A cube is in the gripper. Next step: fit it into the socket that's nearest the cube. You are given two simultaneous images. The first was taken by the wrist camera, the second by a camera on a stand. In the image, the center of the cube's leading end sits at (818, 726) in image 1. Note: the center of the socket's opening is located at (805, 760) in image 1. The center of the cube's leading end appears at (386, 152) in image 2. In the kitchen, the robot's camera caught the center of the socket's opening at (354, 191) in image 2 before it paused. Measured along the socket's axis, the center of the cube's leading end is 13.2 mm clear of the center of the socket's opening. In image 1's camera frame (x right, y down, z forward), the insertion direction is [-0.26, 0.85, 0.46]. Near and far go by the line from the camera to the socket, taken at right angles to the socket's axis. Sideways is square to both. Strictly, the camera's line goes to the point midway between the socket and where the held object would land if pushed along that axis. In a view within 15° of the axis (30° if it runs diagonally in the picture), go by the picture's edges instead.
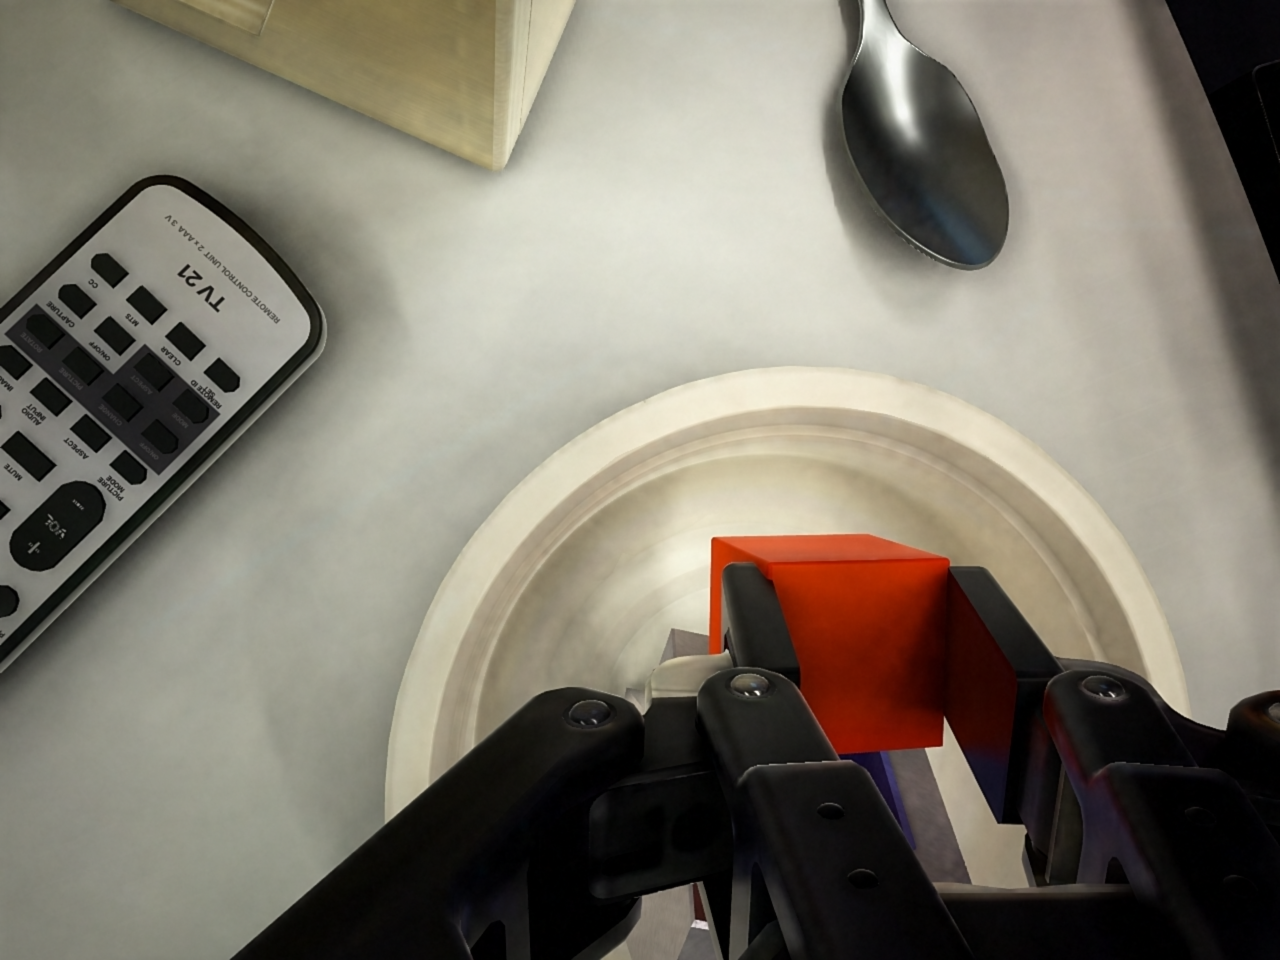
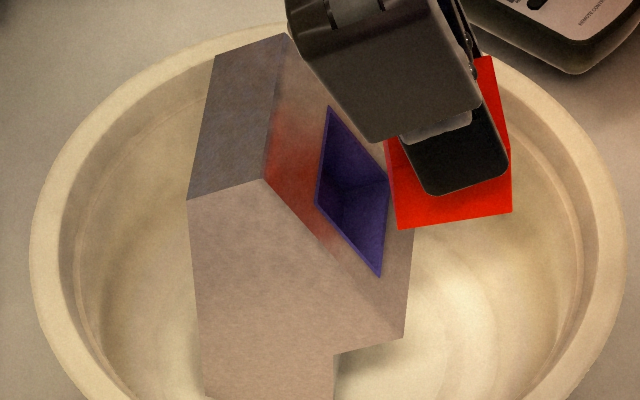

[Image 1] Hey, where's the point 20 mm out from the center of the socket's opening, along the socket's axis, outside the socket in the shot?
(845, 671)
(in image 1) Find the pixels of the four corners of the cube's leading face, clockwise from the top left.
(706, 707), (863, 698), (945, 747), (763, 760)
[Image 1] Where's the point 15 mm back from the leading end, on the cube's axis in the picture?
(819, 635)
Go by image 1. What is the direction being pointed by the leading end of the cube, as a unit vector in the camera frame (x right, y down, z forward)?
[0.00, 1.00, 0.06]
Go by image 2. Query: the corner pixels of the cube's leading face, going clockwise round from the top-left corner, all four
(375, 71), (391, 167), (397, 231), (381, 138)
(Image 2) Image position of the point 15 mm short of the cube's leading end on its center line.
(445, 143)
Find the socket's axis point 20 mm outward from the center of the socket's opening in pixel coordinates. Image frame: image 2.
(421, 172)
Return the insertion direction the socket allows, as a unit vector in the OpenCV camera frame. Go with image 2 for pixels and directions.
[-0.85, 0.25, 0.46]
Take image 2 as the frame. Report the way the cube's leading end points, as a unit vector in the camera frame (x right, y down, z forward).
[-0.99, 0.14, 0.00]
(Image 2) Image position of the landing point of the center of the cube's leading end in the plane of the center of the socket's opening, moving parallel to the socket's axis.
(342, 165)
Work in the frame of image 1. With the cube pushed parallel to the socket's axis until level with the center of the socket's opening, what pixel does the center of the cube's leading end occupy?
(792, 784)
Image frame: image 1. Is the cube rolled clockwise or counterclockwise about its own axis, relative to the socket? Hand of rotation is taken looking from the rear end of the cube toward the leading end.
counterclockwise
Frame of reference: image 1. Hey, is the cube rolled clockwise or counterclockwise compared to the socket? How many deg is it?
9.0° counterclockwise
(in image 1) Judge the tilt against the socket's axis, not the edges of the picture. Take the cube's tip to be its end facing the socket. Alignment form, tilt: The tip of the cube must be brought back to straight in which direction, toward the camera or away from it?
The tip must be brought back 18.4° away from the camera.
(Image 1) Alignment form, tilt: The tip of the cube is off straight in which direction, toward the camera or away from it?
The tip is off straight by 18.4° toward the camera.
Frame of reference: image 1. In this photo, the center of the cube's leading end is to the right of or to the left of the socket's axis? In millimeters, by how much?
0 mm
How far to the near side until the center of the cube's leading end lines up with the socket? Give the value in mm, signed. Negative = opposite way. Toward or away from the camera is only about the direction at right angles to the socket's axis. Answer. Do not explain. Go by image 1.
-8
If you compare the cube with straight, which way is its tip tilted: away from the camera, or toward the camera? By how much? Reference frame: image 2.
Toward the camera, 27.4 degrees
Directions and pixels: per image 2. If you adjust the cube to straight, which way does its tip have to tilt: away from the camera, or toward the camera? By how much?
Away from the camera, 27.4 degrees
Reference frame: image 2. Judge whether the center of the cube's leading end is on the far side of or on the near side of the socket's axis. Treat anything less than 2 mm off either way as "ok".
near side
